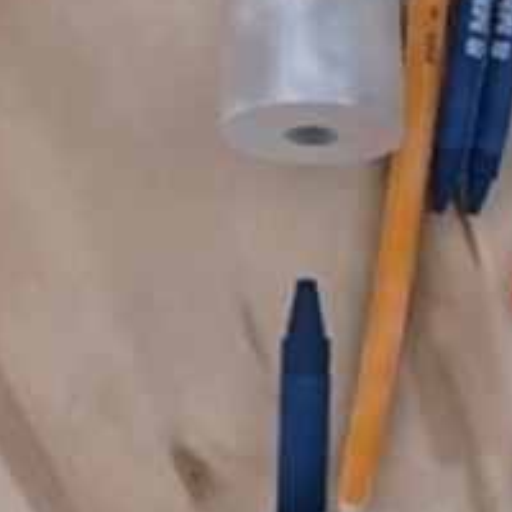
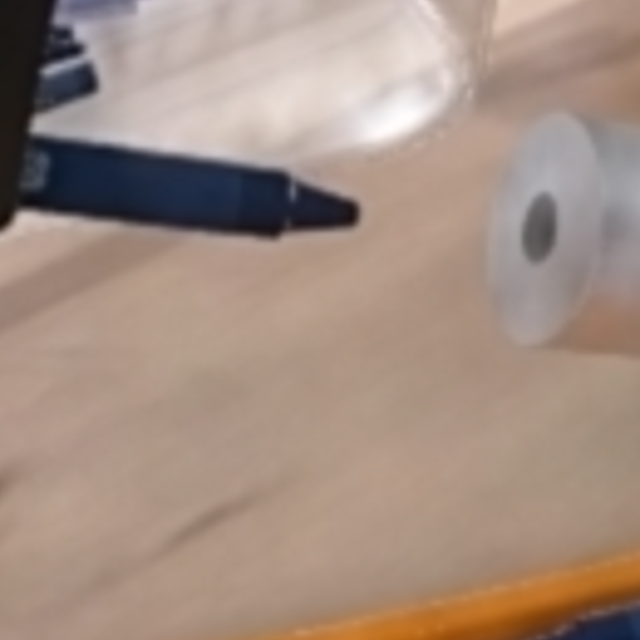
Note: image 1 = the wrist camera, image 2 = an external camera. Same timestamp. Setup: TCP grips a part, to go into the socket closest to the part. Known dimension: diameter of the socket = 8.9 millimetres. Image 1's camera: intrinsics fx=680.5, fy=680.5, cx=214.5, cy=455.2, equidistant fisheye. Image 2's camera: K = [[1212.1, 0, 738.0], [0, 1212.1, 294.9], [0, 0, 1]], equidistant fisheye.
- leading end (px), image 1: (306,278)
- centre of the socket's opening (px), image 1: (311,136)
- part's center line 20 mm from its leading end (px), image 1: (304,408)
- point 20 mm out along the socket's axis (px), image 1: (310,259)
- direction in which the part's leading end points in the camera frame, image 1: [0.01, -0.99, -0.12]
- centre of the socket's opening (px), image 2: (539,228)
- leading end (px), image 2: (357,215)
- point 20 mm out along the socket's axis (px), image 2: (385,204)
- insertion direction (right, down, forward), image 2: [0.79, 0.11, 0.61]
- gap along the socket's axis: 22.7 mm
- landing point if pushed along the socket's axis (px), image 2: (532,240)
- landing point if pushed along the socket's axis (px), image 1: (308,140)
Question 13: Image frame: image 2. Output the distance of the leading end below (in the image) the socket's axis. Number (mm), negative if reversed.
1.6
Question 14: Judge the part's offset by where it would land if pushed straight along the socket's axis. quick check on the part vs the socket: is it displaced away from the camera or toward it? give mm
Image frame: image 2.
away from the camera, 1.3 mm
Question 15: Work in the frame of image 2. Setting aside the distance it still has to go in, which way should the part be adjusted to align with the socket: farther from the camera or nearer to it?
Nearer
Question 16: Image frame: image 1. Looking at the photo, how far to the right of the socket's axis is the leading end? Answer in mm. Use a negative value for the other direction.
-0.5
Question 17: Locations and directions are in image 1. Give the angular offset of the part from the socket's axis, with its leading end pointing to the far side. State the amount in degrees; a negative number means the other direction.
-0.3
